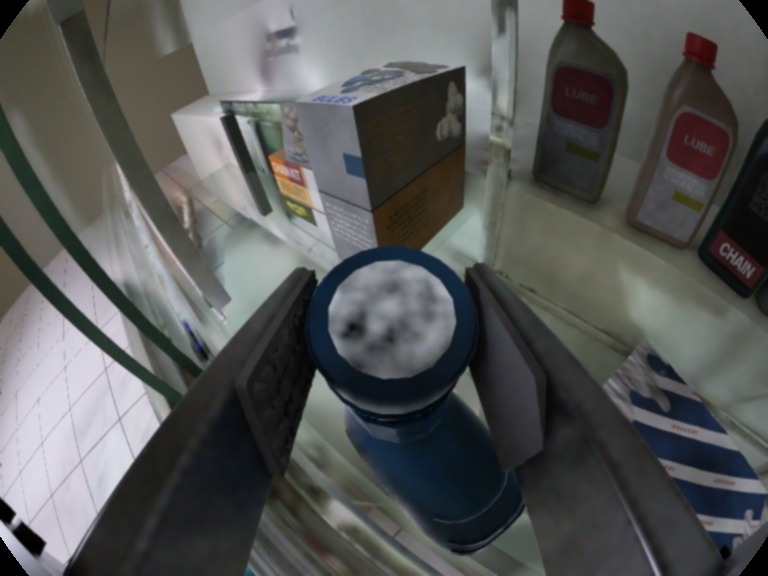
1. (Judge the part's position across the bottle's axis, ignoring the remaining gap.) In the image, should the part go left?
Yes

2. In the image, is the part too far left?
No

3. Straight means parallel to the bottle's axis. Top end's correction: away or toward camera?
away

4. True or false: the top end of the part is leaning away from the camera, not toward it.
False

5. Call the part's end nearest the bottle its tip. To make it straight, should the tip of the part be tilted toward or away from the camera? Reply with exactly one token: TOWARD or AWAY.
TOWARD

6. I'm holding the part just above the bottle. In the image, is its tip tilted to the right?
No

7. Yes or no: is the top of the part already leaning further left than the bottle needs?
no

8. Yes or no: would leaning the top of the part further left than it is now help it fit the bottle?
yes

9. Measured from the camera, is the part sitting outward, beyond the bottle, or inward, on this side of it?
Outward

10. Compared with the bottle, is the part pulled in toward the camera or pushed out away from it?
Pushed out
